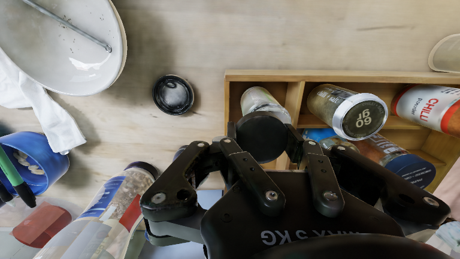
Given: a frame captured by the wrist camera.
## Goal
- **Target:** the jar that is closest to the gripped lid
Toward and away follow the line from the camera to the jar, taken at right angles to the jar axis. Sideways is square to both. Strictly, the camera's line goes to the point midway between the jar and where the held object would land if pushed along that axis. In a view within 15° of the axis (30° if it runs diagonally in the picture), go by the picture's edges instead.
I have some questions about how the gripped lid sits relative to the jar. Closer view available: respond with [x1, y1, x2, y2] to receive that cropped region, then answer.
[210, 50, 340, 180]
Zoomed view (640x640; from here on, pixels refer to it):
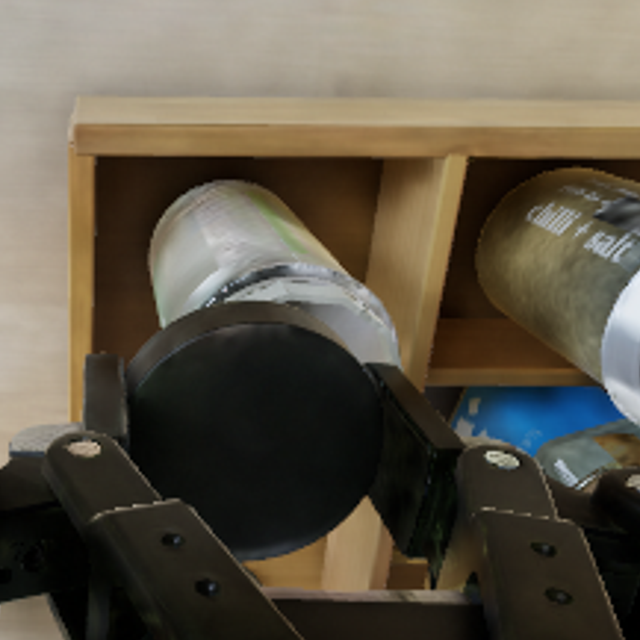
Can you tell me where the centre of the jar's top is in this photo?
(295, 396)
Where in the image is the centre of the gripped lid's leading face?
(238, 421)
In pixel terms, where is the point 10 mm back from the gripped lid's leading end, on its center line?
(248, 445)
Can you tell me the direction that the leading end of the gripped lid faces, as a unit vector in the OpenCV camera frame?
[-0.03, -0.41, 0.91]
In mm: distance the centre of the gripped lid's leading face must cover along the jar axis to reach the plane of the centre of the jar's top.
6.0 mm
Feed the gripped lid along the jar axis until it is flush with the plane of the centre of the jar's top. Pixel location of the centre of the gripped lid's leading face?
(234, 408)
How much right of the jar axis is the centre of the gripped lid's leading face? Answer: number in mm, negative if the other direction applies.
-12.1
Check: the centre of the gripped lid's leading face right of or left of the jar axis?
left
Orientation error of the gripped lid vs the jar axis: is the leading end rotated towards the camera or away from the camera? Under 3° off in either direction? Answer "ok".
ok
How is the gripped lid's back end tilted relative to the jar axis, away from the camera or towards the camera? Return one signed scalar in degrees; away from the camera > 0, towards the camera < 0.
0
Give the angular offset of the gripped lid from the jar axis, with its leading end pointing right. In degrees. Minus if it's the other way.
-2
